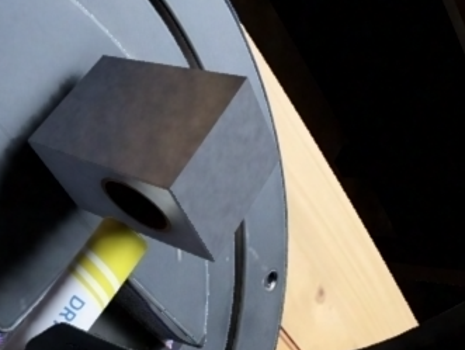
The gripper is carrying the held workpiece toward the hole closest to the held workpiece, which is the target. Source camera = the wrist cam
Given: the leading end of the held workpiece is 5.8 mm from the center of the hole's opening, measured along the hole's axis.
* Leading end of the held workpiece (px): (127, 230)
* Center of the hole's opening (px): (135, 205)
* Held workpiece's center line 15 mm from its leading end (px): (93, 276)
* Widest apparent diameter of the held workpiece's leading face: 53 px
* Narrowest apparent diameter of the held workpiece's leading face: 12 px
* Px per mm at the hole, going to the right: 3.8
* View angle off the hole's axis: 72 degrees
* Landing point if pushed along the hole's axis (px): (140, 213)
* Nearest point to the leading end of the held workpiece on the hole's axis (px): (122, 223)
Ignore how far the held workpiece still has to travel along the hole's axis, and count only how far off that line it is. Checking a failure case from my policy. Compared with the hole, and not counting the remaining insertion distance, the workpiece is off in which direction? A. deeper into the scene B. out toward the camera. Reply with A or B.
A
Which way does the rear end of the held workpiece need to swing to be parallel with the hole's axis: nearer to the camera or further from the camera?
Nearer
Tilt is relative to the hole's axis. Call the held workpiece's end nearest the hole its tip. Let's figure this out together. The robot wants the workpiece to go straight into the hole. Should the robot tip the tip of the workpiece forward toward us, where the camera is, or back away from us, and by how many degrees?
Back away from us, 3 degrees.
